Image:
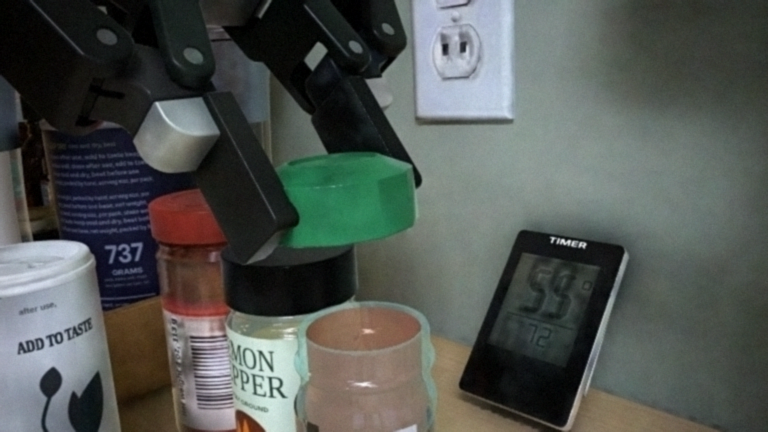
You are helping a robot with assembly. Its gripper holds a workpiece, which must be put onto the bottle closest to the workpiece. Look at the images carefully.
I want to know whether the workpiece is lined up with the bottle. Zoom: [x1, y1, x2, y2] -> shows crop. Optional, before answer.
[190, 110, 480, 400]
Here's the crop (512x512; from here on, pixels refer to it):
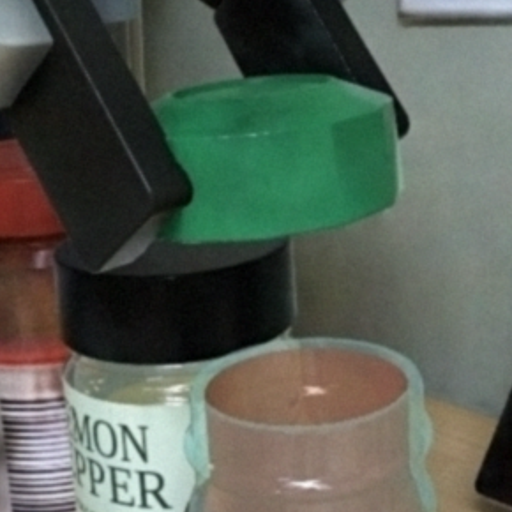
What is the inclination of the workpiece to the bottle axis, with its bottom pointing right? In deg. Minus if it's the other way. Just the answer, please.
3
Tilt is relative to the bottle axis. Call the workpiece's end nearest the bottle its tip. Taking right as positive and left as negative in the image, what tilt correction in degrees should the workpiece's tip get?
-3°
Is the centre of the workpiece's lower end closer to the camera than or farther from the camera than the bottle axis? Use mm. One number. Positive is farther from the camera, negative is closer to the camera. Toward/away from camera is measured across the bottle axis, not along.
3.4
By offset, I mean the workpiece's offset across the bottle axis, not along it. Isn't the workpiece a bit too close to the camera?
No
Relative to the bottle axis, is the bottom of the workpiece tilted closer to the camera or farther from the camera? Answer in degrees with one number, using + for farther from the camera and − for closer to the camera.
-1
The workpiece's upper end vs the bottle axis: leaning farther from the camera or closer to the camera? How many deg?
farther, 1°
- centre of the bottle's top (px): [306, 379]
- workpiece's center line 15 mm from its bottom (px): [252, 104]
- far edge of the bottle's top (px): [302, 337]
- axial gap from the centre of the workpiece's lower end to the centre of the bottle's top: 26.4 mm
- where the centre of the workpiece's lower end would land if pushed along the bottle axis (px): [273, 372]
